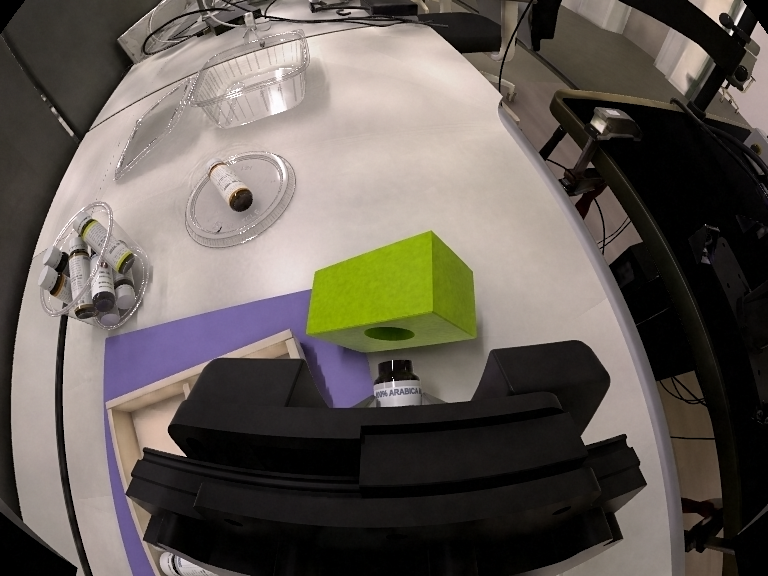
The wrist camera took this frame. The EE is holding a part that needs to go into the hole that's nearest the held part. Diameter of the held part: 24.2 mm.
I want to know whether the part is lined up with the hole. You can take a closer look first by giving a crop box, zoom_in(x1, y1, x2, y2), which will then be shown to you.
zoom_in(350, 290, 490, 430)
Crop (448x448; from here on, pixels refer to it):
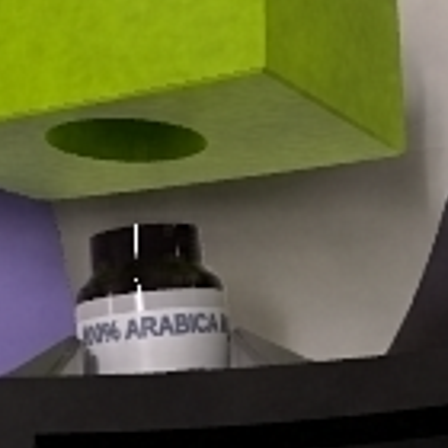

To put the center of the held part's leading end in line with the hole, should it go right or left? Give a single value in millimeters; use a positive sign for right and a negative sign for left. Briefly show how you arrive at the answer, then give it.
Leading end at x=144, y=235, hole at x=125, y=141
Gap along the axis ≈ 16.6 mm
Pushed straight in, it lands at x=148, y=137
Its miss has a component of 22.6 px right
Scale that way ≈ 5.94 px/mm
Offset = 22.6 / 5.94 = 3.8 mm
=> -3.8

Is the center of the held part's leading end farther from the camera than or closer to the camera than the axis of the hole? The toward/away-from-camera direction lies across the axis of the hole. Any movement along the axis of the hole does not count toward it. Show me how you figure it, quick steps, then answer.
Leading end at x=144, y=235, hole at x=125, y=141
Gap along the axis ≈ 16.6 mm
Pushed straight in, it lands at x=148, y=137
Its miss has a component of 4.9 px closer to the camera
Scale that way ≈ 1.59 px/mm
Offset = 4.9 / 1.59 = 3.1 mm
=> closer

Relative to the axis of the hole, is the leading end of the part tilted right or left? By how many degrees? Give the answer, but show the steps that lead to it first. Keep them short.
Leading end at x=144, y=235
20 mm back along its center line: x=156, y=357
If it were straight, that would be at x=139, y=358
The difference has a component of 16.9 px right
At about 6.34 px/mm, that's 16.9 / 6.34 = 2.7 mm
Its rear end leans asin(2.7 / 20) = 8° that way, so its leading end points left
=> left, 8°

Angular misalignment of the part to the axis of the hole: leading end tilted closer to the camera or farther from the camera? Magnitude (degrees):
farther, 1°

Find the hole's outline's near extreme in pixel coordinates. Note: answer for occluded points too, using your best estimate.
x=125, y=118

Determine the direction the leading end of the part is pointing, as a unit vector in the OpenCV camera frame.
[-0.08, -0.90, 0.42]

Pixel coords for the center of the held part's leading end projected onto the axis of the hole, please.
x=121, y=238
